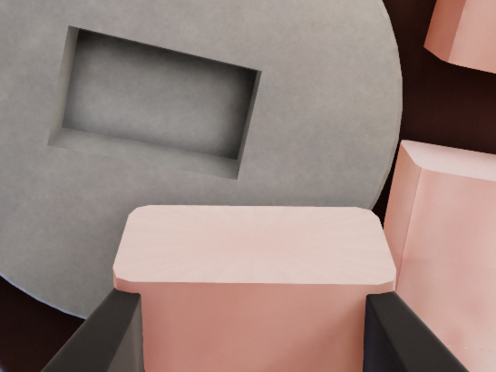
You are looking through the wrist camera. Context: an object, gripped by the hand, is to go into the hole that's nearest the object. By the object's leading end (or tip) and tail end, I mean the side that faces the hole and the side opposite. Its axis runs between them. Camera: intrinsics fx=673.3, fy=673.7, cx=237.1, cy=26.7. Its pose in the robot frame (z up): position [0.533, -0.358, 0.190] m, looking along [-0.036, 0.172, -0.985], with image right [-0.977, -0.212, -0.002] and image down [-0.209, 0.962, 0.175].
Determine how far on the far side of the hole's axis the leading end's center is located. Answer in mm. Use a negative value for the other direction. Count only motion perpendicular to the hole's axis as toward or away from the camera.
16
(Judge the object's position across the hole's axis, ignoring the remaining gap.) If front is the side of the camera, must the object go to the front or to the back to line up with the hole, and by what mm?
To the front, 16 mm.
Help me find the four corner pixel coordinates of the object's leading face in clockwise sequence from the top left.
(135, 205), (371, 202), (366, 331), (144, 332)
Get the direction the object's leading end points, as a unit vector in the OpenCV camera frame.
[0.01, -0.29, 0.96]
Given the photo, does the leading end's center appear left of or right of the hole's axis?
right
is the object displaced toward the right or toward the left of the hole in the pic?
toward the right
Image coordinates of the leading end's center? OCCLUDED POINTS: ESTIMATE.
(253, 270)
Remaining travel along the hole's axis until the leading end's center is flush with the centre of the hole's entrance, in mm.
30 mm
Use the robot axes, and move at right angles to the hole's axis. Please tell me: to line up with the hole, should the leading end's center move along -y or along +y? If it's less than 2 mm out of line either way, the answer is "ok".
-y
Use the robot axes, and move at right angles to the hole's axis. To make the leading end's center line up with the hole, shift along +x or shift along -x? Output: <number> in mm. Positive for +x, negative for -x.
23
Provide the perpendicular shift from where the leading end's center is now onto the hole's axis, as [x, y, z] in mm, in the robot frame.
[23.4, -14.4, 0.0]
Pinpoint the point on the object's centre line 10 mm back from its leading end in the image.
(254, 311)
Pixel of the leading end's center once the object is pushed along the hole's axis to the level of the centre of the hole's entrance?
(250, 194)
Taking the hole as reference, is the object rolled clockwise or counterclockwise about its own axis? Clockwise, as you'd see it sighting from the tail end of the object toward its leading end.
counterclockwise
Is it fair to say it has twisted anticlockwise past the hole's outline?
Yes
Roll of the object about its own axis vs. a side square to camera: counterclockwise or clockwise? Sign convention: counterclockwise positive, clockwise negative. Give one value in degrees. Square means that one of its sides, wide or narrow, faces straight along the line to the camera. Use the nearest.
0
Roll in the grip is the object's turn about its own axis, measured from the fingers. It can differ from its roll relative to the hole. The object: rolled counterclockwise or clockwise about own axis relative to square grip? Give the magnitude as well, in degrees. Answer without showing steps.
1° counterclockwise
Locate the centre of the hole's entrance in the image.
(153, 106)
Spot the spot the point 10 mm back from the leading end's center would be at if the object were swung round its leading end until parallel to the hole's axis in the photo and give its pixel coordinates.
(255, 305)
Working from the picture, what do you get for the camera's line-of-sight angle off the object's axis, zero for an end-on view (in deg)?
36
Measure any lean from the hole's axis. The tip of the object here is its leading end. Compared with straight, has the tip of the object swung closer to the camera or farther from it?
closer
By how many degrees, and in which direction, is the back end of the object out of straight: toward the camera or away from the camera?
7°, away from the camera
